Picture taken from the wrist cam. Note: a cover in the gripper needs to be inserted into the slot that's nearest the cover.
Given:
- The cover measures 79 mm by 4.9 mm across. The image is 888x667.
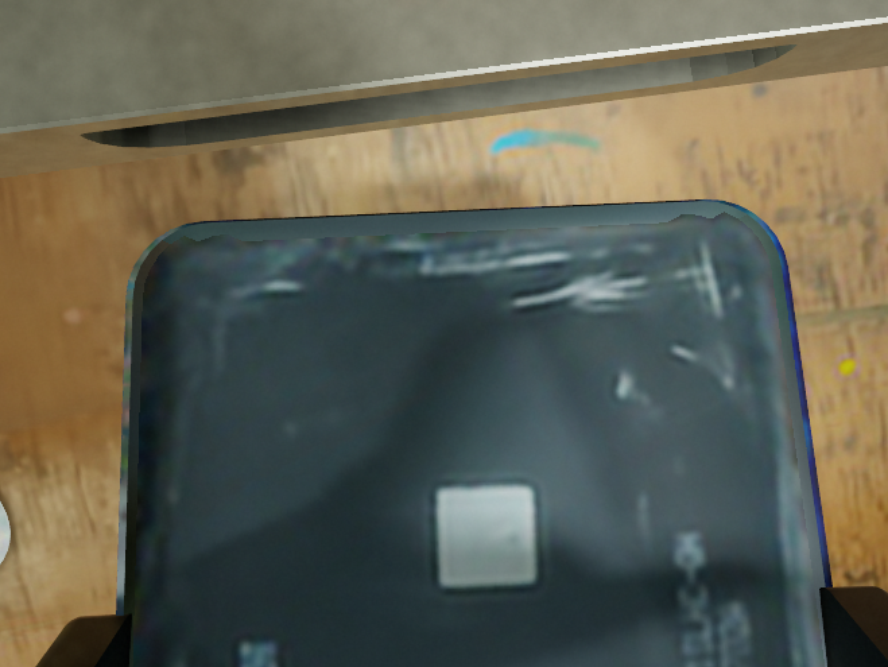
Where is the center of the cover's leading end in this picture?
[455, 215]

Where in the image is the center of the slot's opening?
[440, 101]

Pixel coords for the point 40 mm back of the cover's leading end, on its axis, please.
[473, 551]

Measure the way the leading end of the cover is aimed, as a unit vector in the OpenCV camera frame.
[-0.05, -0.97, 0.23]

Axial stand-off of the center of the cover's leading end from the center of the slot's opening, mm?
14 mm

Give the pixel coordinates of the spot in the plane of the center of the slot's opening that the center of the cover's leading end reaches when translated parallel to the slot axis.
[441, 105]

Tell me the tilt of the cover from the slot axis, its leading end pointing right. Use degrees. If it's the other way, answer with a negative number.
4.2

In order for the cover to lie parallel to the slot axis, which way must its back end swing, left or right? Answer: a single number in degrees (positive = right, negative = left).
4.2

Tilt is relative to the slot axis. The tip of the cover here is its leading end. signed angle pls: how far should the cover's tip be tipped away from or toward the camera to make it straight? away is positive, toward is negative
-9.0°

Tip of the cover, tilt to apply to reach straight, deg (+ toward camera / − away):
9.0°

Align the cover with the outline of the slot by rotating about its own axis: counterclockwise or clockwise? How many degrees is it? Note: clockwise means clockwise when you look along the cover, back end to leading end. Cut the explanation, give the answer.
Counterclockwise, 1.2 degrees

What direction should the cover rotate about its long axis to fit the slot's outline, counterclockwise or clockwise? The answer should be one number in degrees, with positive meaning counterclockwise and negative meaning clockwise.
1.2
